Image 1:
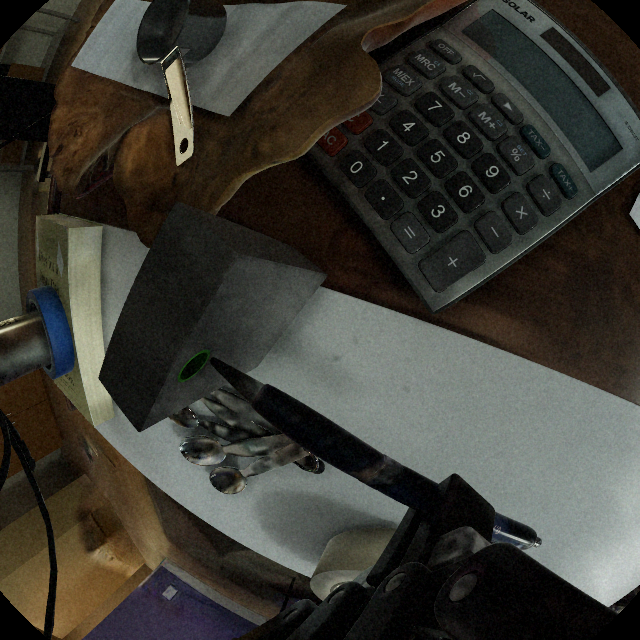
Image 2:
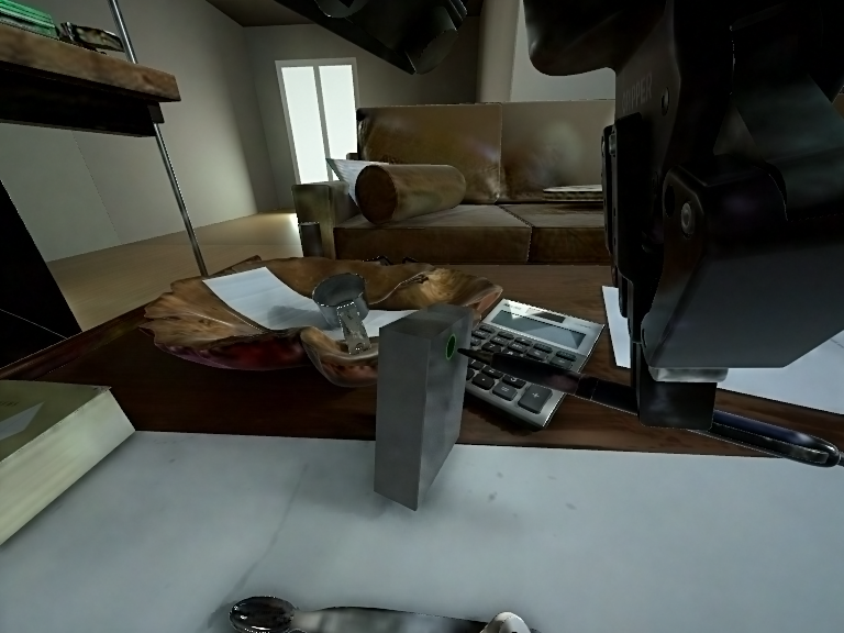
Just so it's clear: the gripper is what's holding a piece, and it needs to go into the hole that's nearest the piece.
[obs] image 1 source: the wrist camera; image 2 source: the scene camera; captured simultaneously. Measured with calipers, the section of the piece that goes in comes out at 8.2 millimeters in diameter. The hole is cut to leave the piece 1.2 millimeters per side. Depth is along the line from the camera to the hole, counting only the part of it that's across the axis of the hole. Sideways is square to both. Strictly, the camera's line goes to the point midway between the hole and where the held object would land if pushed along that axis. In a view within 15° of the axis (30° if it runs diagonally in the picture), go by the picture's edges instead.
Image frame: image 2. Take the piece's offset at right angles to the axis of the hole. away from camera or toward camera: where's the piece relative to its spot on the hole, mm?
away from camera, 5 mm

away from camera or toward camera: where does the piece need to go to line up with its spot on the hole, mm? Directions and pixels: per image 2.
toward camera, 5 mm

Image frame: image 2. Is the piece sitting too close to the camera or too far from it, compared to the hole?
Too far

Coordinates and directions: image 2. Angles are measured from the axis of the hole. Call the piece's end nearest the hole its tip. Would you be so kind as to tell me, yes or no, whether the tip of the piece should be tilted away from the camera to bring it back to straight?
Yes

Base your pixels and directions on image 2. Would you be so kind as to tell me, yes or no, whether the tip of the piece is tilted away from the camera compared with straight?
No

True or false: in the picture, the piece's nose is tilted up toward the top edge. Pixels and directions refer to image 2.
True

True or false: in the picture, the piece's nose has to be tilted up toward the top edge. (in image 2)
False
